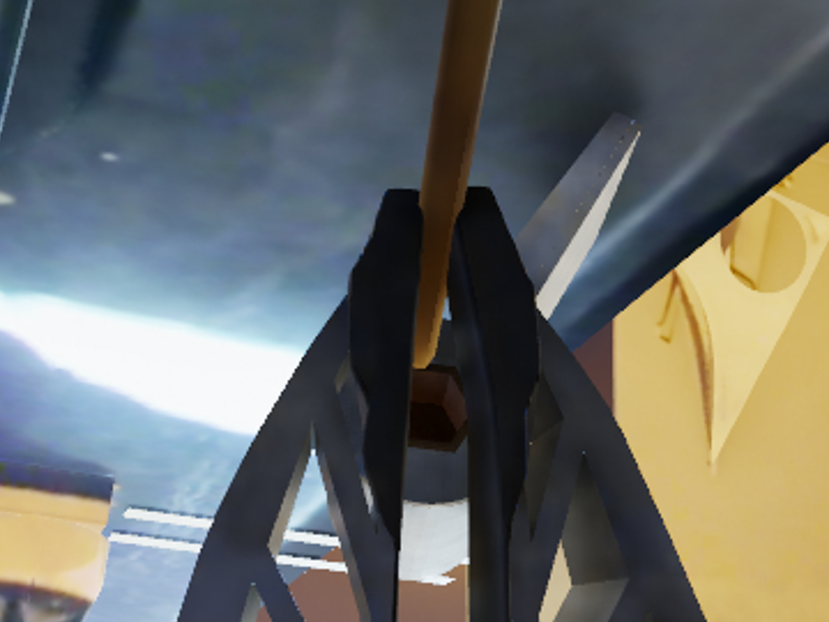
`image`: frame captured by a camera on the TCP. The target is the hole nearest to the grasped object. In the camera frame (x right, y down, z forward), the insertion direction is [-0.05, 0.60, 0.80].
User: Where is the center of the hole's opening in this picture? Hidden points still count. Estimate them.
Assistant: (428, 405)
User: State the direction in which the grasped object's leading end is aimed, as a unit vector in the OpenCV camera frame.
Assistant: [-0.07, 0.69, 0.72]
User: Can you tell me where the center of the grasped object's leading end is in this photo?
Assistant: (416, 353)
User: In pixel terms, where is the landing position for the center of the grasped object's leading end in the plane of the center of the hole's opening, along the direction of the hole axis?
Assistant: (414, 362)
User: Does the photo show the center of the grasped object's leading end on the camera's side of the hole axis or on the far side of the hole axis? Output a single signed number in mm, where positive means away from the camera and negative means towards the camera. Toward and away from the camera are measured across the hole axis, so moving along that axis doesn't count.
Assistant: +5.3
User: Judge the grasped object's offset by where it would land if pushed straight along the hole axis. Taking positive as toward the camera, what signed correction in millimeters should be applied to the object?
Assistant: +5.3 mm
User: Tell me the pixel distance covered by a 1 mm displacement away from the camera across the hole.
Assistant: 7.6
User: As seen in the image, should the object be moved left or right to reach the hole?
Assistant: Right
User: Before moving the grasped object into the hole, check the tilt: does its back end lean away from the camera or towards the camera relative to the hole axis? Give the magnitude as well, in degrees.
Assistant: away, 6.9 degrees
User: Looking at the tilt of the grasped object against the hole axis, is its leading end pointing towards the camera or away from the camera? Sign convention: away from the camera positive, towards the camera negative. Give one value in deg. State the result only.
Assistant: -6.9
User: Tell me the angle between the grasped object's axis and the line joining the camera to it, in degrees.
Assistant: 31.5 degrees
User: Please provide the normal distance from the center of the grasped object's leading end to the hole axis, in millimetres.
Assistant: 6.0 mm
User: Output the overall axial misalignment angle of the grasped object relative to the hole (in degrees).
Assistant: 7.0 degrees
